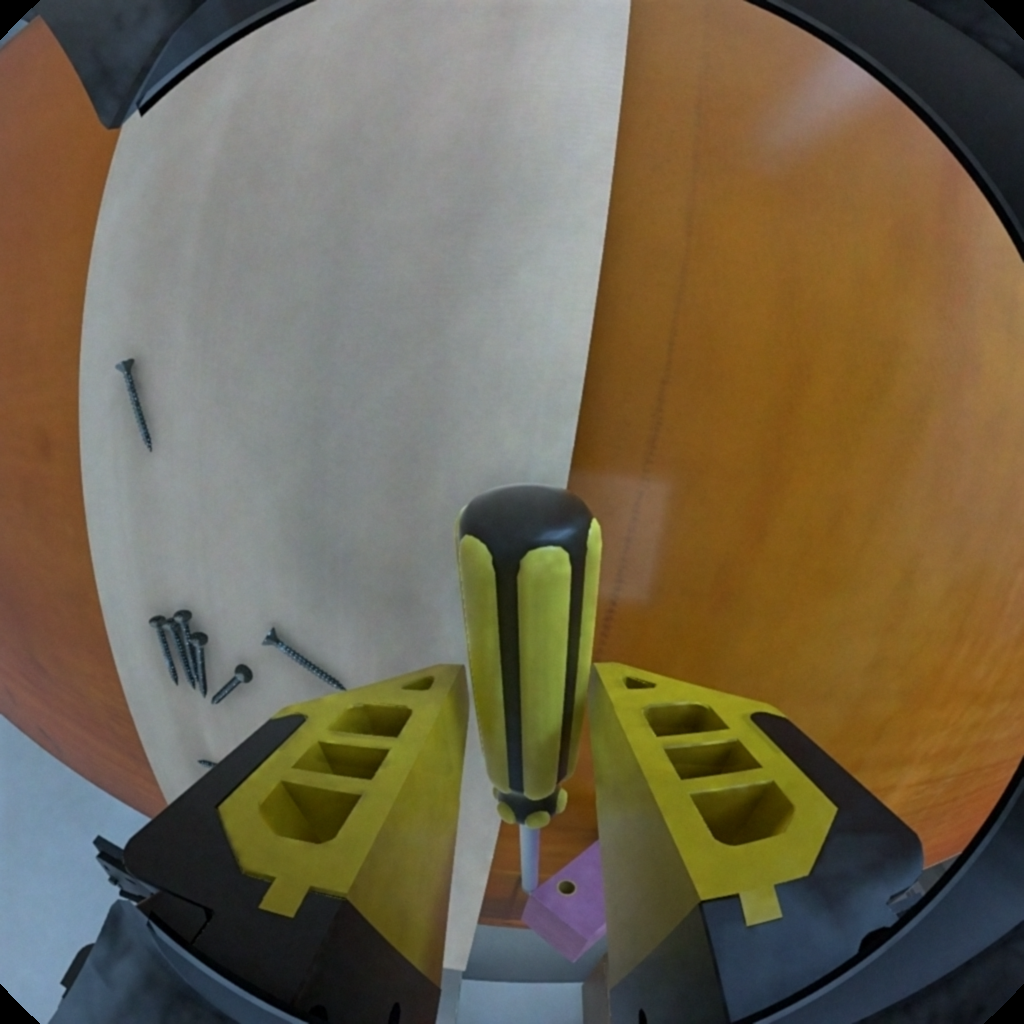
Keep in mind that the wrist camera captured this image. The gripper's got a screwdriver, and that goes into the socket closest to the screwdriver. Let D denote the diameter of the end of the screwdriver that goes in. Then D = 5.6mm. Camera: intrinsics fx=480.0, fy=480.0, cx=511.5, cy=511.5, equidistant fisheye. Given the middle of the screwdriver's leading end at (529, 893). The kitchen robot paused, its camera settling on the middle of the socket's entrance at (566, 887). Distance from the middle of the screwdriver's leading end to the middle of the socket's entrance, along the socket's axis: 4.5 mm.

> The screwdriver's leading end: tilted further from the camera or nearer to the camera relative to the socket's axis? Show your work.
Leading end at (529, 893)
50 mm back along its center line: (529, 847)
If it were straight, that would be at (552, 823)
The difference has a component of 27.6 px nearer to the camera
At about 2.42 px/mm, that's 27.6 / 2.42 = 11.4 mm
Its rear end leans asin(11.4 / 50) = 13° that way, so its leading end points further from the camera
Final answer: Further

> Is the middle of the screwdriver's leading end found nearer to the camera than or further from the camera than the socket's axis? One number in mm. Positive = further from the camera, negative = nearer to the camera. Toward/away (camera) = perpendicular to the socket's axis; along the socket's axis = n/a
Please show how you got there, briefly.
Leading end at (529, 893), socket at (566, 887)
Gap along the axis ≈ 4.5 mm
Pushed straight in, it lands at (528, 898)
Its miss has a component of 22.1 px nearer to the camera
Scale that way ≈ 1.99 px/mm
Offset = 22.1 / 1.99 = 11.1 mm
Final answer: -11.1

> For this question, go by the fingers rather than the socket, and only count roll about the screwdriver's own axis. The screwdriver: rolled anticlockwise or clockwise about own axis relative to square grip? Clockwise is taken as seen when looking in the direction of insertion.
Clockwise

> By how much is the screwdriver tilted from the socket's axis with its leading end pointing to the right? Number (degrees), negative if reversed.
+4

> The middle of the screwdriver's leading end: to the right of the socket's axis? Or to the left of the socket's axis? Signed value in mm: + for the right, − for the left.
-12.9
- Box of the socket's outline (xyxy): [558, 880, 575, 894]
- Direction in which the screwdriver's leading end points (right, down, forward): [0.03, 0.89, 0.45]
